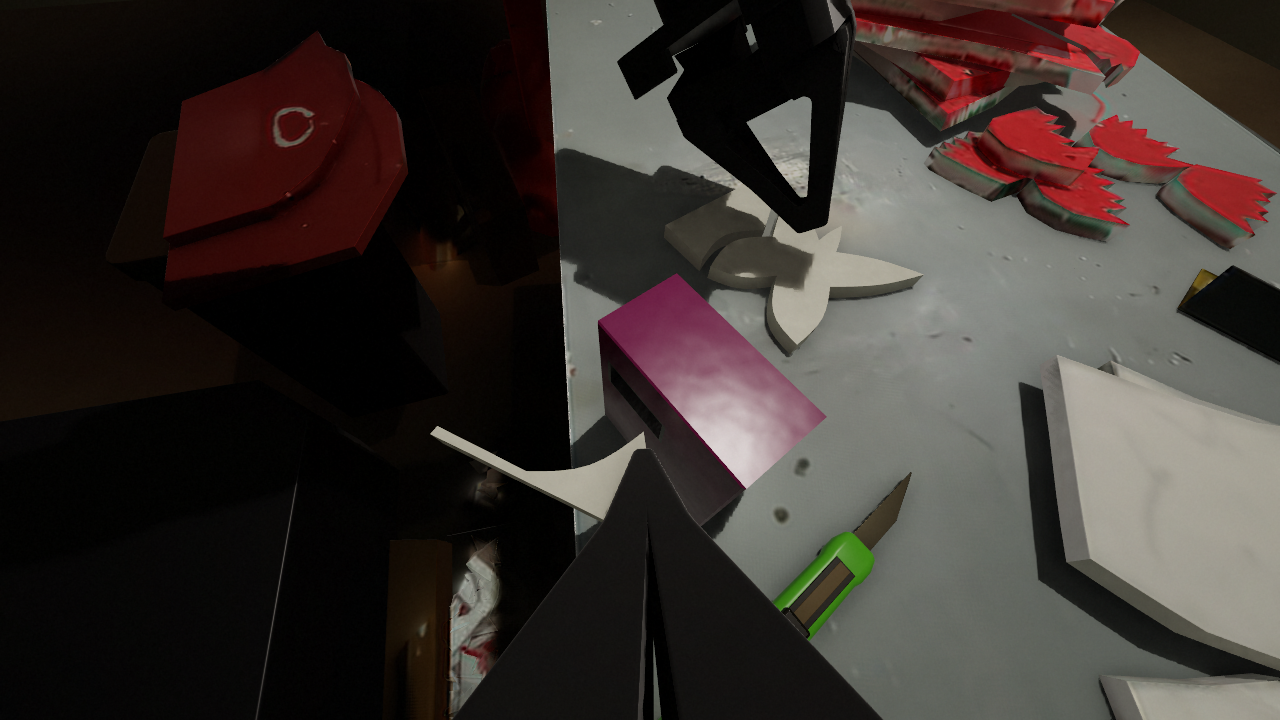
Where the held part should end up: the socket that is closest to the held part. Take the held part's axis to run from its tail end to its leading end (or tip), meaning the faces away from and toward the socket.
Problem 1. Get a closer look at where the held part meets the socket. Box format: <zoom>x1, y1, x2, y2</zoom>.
<zoom>590, 320, 820, 550</zoom>
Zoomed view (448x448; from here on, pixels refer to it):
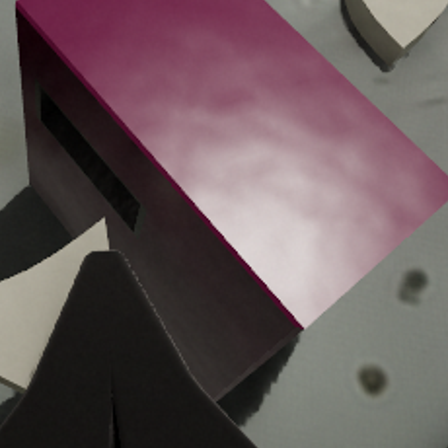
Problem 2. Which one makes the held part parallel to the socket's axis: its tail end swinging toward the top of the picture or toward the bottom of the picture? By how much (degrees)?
up, 26°
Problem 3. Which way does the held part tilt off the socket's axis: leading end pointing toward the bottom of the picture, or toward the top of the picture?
up
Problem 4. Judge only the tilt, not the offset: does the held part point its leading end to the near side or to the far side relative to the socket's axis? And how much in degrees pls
far side, 6°
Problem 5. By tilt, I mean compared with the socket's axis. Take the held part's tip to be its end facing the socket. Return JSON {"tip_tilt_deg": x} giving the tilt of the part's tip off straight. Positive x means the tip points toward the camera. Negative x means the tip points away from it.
{"tip_tilt_deg": -6}
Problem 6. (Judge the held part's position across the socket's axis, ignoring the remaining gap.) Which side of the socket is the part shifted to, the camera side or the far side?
The camera side, 7.8 mm.
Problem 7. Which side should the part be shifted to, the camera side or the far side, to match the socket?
The far side, 7.8 mm.
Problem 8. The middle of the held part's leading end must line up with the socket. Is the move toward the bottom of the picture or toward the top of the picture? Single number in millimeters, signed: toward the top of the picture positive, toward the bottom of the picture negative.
10.4
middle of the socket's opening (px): [86, 159]
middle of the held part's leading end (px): [105, 227]
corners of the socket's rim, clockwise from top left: [39, 85], [140, 204], [133, 232], [40, 120]
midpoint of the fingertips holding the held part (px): [105, 285]
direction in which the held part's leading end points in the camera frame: [0.42, -0.80, 0.44]
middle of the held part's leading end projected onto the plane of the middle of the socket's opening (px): [135, 204]
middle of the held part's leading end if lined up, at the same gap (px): [57, 180]
